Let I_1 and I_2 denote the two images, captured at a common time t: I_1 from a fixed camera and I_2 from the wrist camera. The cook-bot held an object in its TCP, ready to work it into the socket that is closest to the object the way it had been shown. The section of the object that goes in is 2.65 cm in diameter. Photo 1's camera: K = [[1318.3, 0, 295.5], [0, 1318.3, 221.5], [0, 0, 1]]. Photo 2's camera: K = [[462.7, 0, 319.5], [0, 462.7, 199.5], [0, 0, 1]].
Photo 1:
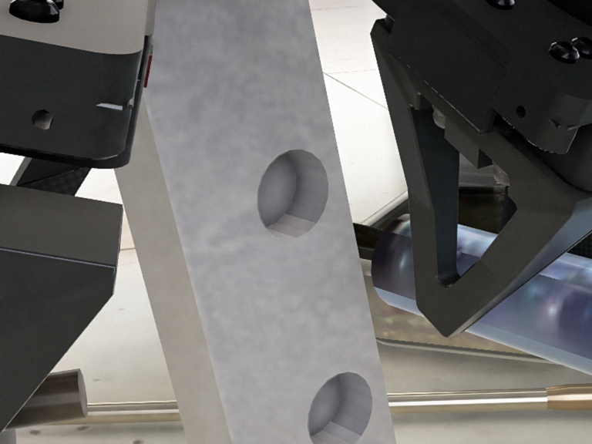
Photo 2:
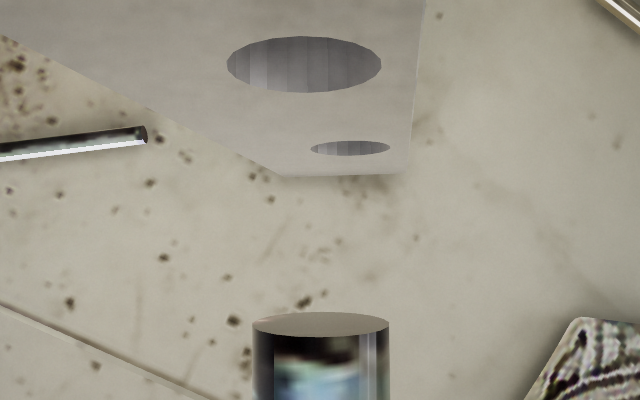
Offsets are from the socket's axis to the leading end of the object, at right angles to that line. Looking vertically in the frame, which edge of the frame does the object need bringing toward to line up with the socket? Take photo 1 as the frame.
The top edge
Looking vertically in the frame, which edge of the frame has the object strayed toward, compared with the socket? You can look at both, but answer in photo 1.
The bottom edge
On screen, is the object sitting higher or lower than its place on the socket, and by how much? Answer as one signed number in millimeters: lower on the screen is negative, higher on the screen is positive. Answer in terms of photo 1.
-9 mm
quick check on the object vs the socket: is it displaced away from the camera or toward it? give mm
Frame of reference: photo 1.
away from the camera, 7 mm
